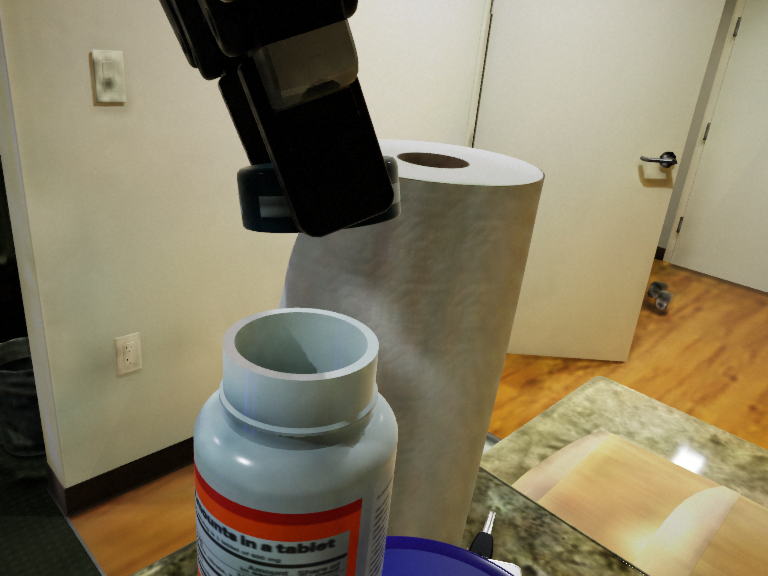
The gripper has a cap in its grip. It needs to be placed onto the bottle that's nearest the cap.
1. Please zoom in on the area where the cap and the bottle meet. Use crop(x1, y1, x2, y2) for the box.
crop(110, 110, 470, 470)
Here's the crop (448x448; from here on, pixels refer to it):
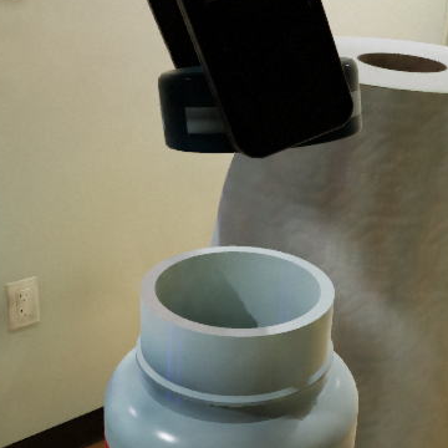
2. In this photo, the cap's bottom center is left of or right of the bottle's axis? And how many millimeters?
right, 3.5 mm
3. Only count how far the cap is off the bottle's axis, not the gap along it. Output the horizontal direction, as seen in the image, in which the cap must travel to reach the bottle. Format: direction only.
left
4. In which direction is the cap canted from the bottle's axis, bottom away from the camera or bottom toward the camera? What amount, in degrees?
toward, 8°
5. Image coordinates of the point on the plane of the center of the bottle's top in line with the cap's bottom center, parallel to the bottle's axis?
(258, 246)
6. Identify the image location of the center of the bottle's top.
(239, 285)
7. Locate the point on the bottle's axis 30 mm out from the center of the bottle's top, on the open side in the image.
(246, 132)
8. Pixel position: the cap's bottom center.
(264, 135)
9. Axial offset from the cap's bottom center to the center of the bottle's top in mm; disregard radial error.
24.4 mm
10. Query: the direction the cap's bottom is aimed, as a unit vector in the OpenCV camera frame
[0.07, 0.96, 0.26]
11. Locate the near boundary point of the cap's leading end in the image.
(262, 151)
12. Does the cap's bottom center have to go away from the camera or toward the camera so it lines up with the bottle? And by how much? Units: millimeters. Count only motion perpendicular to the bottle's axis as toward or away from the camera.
toward, 18.0 mm
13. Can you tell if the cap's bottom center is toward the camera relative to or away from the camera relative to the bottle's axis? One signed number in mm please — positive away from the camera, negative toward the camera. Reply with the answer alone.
18.0
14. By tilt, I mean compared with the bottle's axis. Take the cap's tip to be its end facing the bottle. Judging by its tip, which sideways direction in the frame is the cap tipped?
Right
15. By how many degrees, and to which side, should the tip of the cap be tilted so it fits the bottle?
8° to the left
